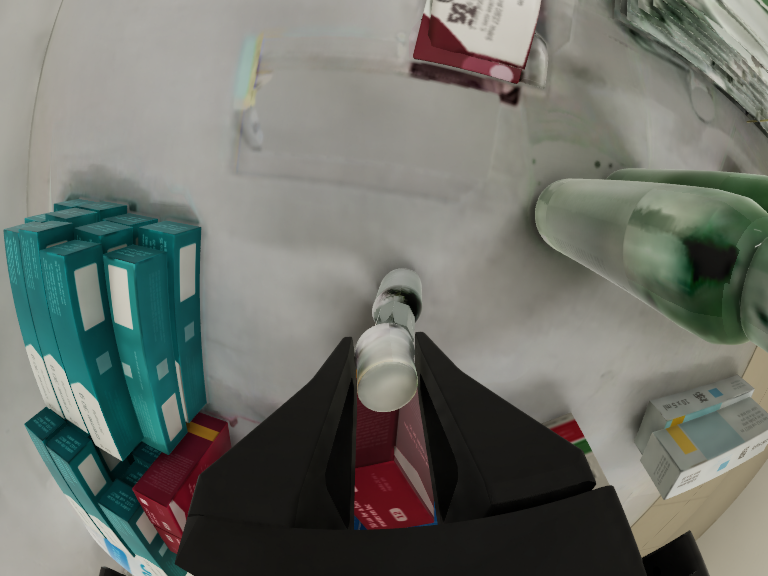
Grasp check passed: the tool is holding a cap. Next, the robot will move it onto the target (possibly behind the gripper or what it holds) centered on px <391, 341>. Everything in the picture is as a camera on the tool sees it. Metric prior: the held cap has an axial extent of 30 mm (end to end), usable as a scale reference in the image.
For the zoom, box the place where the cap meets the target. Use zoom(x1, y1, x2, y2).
zoom(330, 270, 470, 410)
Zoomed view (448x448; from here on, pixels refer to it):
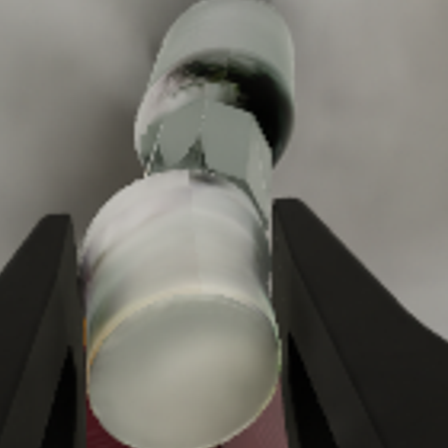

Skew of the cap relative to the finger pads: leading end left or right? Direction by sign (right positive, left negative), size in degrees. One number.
-1

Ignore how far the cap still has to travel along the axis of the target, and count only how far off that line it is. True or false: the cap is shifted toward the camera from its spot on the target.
True

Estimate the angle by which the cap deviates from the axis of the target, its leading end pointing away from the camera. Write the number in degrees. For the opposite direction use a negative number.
6

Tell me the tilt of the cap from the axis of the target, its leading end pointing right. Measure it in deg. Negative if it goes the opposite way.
-7

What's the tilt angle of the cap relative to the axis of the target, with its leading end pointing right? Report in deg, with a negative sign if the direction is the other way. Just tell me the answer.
-7
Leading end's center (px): (171, 252)
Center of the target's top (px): (198, 227)
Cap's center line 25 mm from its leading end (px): (181, 354)
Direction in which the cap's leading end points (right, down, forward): [-0.04, -0.22, 0.97]
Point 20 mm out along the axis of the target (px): (184, 309)
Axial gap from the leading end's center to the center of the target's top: 10.0 mm
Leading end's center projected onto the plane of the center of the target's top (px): (179, 214)
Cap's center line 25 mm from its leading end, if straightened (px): (146, 374)
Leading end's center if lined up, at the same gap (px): (191, 265)
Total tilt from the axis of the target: 9°
